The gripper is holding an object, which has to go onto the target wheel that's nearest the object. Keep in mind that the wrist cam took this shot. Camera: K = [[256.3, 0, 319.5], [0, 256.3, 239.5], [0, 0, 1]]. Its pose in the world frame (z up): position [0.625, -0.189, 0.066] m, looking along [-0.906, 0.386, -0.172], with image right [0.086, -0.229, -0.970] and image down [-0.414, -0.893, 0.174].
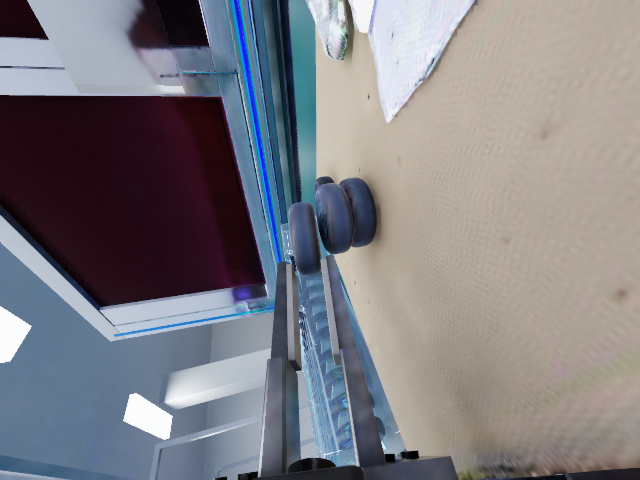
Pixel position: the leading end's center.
(318, 236)

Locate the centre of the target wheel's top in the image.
(321, 220)

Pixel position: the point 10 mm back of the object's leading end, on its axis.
(301, 239)

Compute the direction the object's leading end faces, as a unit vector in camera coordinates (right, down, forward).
[0.99, -0.15, -0.01]

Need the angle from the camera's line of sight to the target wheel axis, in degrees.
79°

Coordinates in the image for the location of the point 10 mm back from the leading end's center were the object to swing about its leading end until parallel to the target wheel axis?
(301, 239)

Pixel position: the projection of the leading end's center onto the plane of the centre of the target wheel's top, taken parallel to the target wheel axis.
(325, 235)

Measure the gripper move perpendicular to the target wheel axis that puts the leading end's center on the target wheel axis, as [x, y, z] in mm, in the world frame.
[0.6, 10.1, 0.0]

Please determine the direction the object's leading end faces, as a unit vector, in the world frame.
[0.15, -0.10, -0.98]

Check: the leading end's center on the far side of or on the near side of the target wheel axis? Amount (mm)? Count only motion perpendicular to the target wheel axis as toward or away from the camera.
Can't tell exactly from this view: somewhere between 7.0 mm to the near side and 7.0 mm to the far side. A closer look or another angle would help.

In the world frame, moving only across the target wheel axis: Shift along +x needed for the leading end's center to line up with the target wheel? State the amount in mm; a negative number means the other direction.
0.6

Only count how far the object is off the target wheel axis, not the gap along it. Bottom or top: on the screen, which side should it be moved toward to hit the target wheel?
top

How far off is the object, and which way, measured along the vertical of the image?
9.3 mm toward the bottom

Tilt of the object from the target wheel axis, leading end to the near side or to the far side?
Near side

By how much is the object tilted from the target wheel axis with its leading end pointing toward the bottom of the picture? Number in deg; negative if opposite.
1

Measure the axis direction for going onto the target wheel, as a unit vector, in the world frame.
[0.00, 0.00, -1.00]
